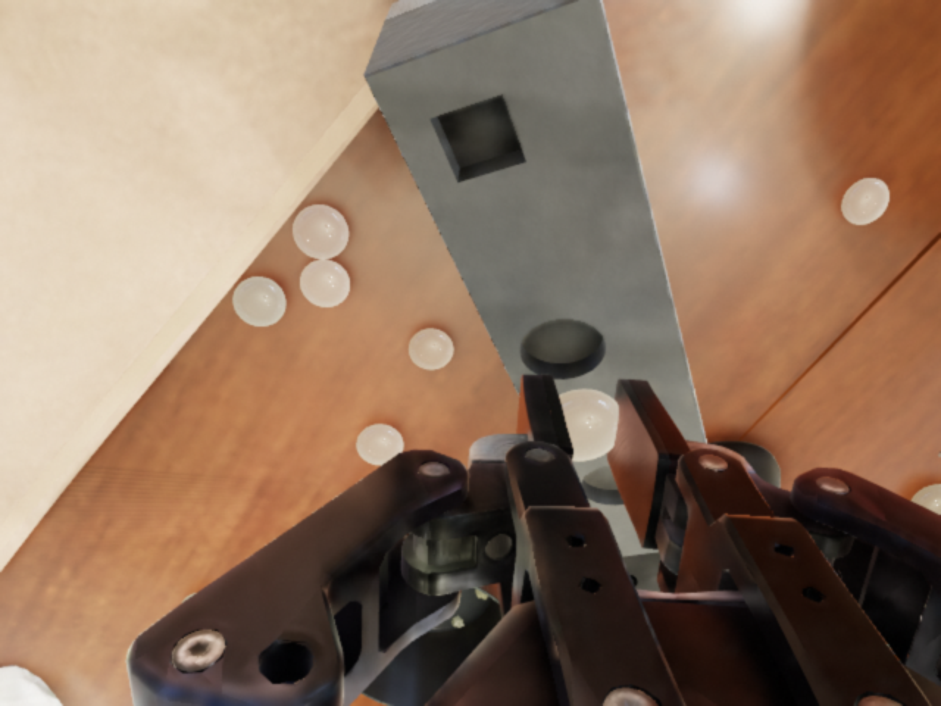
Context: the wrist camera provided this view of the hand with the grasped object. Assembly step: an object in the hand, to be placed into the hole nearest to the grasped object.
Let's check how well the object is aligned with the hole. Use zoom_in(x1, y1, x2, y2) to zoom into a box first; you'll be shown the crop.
zoom_in(470, 230, 700, 460)
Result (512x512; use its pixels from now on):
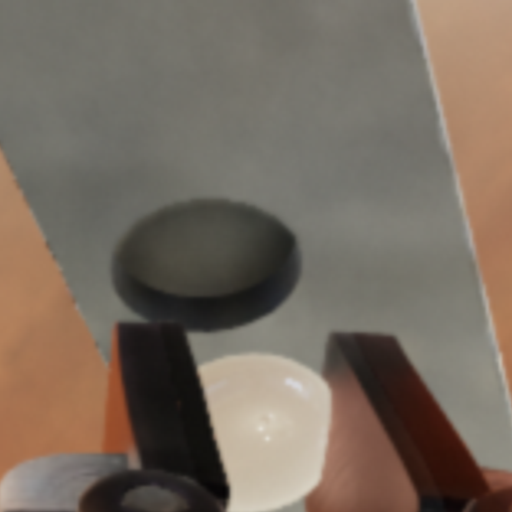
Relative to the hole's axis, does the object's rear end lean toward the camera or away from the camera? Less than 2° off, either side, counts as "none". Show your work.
If it were straight, the object would be seen about 49° from end-on
It's seen about 44° from end-on
Its rear end leans 49 - 44 = 5° toward the camera, so its leading end points away from the camera
=> toward
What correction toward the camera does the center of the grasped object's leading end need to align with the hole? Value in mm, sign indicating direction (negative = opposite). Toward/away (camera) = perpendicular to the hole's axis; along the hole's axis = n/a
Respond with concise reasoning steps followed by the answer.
Leading end at x=242, y=407, hole at x=205, y=268
Gap along the axis ≈ 23.7 mm
Pushed straight in, it lands at x=232, y=253
Its miss has a component of 13.1 px toward the camera
Scale that way ≈ 6.07 px/mm
Offset = 13.1 / 6.07 = 2.2 mm
=> -2.2
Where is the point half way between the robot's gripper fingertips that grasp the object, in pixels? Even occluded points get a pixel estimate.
x=241, y=418
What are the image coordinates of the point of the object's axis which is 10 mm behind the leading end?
x=254, y=474
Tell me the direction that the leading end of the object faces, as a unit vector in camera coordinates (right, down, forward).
[-0.01, -0.62, 0.79]
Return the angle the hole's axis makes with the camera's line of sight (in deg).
44°
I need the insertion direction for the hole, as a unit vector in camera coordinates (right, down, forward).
[0.06, -0.70, 0.71]
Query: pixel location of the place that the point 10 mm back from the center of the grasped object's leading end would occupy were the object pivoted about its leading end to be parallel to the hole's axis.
x=246, y=481
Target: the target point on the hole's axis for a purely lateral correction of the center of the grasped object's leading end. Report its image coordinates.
x=211, y=421
